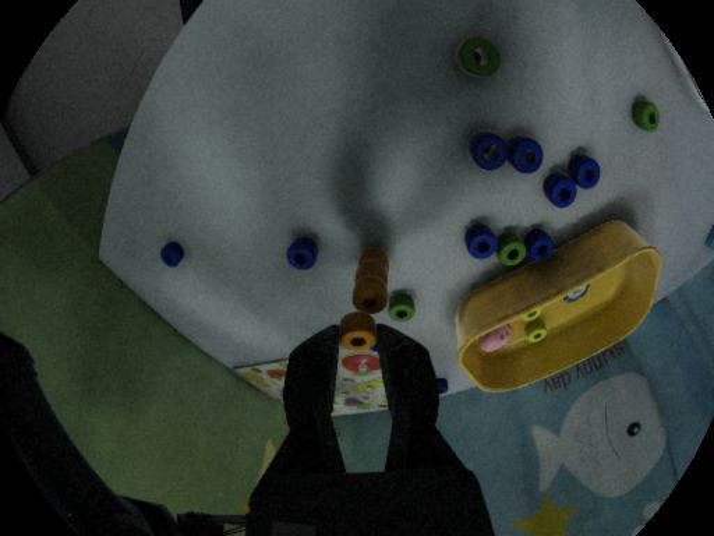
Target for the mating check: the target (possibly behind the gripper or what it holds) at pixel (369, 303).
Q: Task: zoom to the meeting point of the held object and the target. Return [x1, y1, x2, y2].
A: [280, 250, 420, 390]
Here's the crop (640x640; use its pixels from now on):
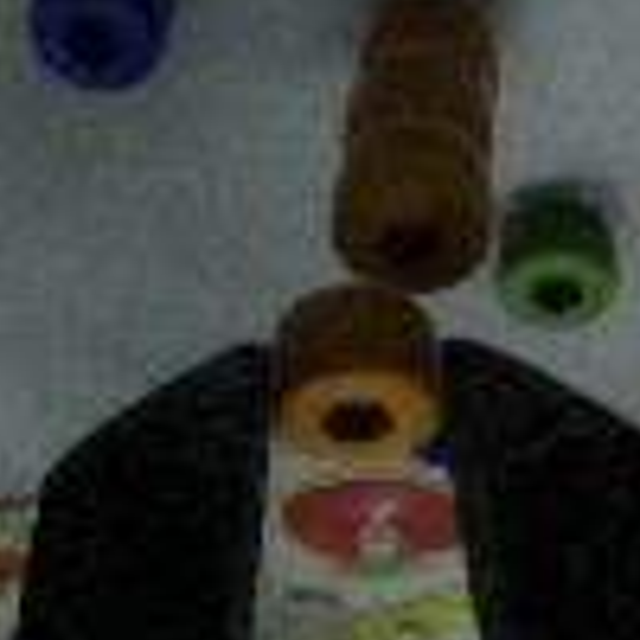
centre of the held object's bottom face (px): (354, 329)
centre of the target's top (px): (408, 247)
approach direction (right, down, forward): [0.10, -0.64, 0.76]
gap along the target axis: 11.4 mm
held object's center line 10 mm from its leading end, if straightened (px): (348, 377)
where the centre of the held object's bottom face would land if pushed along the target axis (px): (360, 279)
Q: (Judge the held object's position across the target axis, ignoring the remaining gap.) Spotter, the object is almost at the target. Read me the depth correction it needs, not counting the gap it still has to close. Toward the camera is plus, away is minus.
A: +9.3 mm
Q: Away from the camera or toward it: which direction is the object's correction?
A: Toward the camera.
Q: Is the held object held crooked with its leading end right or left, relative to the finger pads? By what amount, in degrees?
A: 0.0°
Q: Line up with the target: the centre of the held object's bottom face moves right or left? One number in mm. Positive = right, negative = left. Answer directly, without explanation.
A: +7.6
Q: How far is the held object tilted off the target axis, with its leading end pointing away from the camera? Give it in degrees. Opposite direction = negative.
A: +0.8
